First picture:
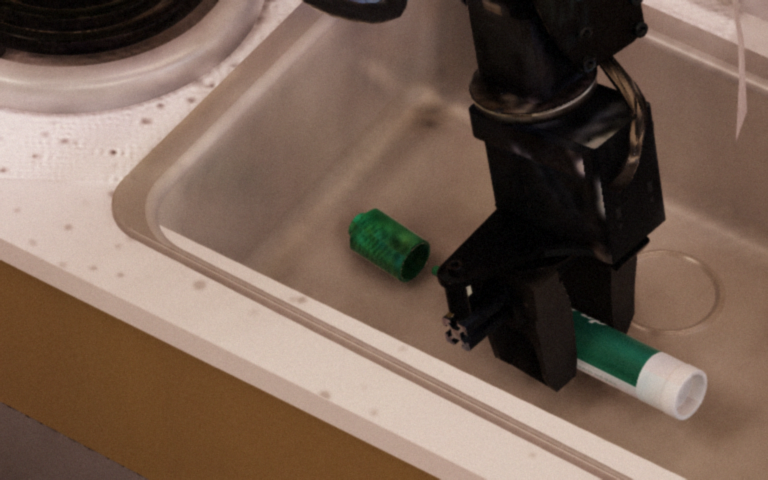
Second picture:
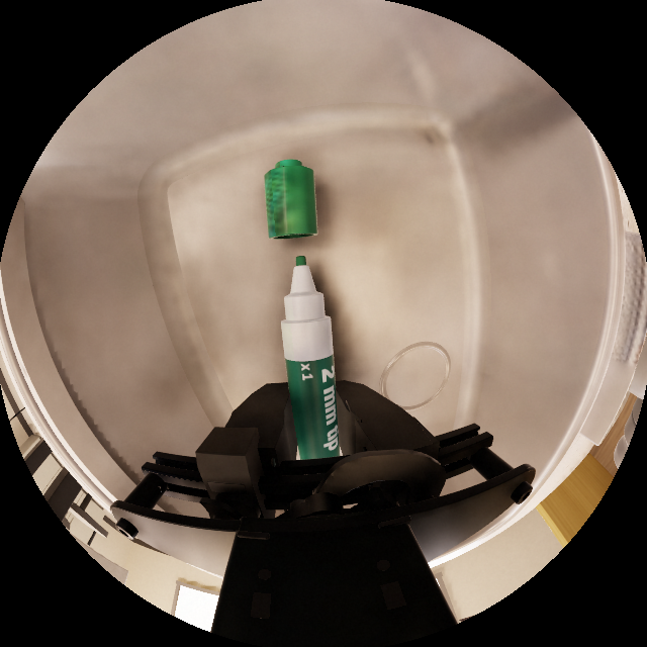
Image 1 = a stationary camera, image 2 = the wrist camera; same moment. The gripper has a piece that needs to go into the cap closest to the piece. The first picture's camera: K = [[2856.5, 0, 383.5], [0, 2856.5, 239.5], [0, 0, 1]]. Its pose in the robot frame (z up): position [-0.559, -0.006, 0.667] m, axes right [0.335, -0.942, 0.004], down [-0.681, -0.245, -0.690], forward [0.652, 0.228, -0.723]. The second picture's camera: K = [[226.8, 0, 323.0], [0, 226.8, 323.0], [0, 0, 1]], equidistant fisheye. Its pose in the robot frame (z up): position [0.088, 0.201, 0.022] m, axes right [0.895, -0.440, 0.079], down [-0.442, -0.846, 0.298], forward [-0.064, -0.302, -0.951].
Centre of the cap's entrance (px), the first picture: [415, 262]
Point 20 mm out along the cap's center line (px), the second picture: [298, 293]
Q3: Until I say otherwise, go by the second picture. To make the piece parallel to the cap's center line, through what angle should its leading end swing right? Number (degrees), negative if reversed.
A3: -1
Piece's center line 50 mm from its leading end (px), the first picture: [544, 323]
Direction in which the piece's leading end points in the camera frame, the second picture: [-0.08, -0.99, -0.13]
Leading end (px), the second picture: [300, 256]
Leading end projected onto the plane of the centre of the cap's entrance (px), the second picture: [299, 236]
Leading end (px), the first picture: [433, 269]
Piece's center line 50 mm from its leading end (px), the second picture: [312, 393]
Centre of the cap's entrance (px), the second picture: [293, 236]
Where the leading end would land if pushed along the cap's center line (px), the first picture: [418, 259]
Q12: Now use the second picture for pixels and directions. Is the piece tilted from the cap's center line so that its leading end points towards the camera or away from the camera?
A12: Away
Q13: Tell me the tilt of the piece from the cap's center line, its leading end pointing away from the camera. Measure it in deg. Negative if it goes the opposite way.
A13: 10
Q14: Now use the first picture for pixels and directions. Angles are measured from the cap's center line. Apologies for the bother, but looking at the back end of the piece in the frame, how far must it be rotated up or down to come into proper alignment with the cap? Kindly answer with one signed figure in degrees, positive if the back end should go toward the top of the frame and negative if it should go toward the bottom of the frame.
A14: -6°
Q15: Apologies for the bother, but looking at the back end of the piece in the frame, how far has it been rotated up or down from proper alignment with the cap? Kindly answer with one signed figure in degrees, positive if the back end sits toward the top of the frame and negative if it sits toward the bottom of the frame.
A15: +6°
